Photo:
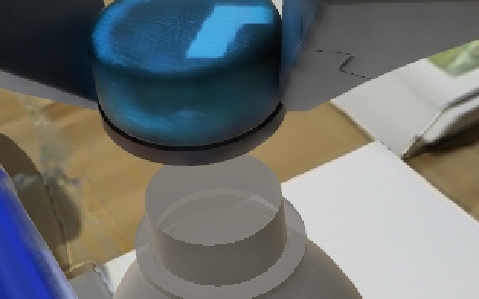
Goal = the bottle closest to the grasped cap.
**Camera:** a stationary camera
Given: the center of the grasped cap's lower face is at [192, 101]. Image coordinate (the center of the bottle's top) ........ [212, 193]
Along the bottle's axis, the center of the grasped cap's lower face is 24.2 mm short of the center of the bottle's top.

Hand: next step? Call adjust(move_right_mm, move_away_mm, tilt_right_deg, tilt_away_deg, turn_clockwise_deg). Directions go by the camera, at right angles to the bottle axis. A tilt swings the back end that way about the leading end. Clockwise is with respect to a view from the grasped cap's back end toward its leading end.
adjust(1.8, 2.4, 0, 1, 0)
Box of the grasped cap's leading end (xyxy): [100, 48, 288, 166]
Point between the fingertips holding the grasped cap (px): [190, 91]
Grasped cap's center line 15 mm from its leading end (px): [184, 27]
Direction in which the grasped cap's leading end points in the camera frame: [0.12, 0.80, 0.59]
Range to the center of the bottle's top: 14.7 cm
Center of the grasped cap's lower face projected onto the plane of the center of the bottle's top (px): [204, 203]
